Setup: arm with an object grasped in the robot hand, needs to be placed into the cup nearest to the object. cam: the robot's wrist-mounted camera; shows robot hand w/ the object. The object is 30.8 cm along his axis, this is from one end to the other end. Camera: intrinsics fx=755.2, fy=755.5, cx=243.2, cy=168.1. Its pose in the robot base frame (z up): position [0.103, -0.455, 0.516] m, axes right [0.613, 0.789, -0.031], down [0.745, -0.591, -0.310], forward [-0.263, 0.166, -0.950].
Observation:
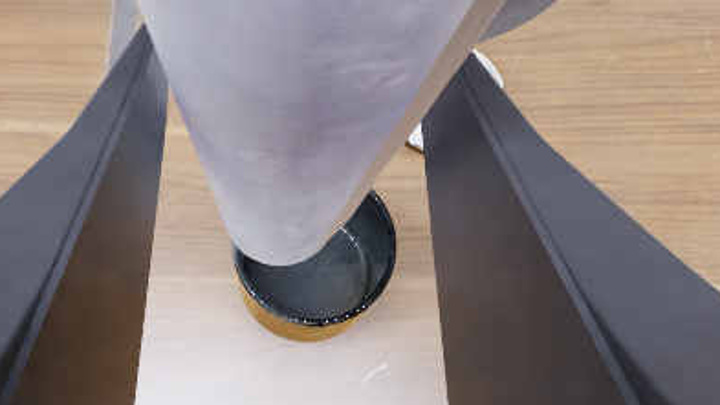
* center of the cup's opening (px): (313, 241)
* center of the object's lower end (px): (279, 208)
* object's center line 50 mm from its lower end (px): (282, 185)
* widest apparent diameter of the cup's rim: 155 px
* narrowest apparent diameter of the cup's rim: 149 px
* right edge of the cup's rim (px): (391, 241)
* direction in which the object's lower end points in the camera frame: [0.03, 0.21, 0.98]
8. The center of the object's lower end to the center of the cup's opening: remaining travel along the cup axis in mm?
Unclear when looking along the axis: roughly 101 to 144 mm. A side view would help.
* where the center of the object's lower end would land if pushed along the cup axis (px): (276, 264)
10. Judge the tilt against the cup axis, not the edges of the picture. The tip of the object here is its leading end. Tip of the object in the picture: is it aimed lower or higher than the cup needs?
higher
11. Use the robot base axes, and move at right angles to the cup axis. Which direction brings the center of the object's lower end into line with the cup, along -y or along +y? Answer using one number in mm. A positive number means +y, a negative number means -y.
24.0
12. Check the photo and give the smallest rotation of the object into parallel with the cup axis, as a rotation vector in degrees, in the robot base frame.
[-3, -5, 0]
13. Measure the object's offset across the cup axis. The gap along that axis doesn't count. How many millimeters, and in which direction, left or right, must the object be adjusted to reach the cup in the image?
20.7 mm, right
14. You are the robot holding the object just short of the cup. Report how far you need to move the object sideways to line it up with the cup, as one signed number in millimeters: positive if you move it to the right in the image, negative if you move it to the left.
+20.7 mm
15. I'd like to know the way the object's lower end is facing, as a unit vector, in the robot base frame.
[-0.08, 0.06, -0.99]
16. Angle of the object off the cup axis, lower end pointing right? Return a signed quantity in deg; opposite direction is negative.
-0.3
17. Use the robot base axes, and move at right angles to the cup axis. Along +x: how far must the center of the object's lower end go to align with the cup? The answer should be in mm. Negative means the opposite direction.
2.9
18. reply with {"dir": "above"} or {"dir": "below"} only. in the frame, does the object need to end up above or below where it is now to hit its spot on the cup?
{"dir": "above"}
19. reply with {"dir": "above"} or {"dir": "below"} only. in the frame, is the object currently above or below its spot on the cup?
{"dir": "below"}
